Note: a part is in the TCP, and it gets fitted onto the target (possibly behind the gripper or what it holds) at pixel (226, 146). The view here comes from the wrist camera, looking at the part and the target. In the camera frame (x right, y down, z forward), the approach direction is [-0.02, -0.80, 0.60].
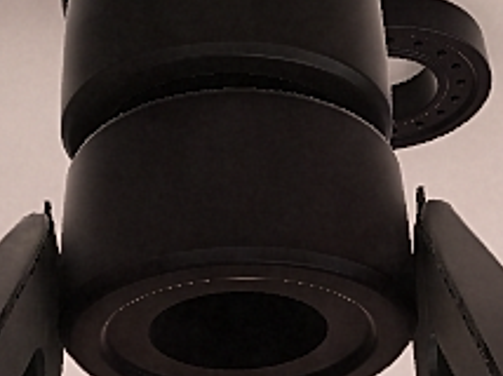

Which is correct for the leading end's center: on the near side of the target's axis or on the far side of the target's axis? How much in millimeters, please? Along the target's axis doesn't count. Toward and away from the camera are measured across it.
3.7 mm to the far side

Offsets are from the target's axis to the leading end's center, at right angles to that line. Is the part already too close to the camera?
No

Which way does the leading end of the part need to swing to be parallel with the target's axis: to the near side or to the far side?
near side

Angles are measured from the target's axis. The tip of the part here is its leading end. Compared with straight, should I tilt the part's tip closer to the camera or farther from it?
Closer to the camera.

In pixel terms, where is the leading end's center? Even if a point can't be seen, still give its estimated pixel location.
(233,182)

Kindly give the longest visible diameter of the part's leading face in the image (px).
334

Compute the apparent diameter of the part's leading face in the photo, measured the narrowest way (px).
177

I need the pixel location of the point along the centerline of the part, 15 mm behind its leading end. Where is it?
(236,283)

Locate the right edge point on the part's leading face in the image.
(399,177)

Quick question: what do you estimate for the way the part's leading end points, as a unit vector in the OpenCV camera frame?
[-0.02, -0.78, 0.62]

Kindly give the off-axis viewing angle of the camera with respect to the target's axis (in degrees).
59

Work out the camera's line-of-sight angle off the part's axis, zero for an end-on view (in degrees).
58

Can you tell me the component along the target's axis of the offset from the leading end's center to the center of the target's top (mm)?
3.4

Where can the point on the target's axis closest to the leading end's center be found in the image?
(227,168)

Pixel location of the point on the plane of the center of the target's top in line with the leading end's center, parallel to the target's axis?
(232,160)

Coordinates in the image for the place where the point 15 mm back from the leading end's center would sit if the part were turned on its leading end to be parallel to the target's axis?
(236,284)
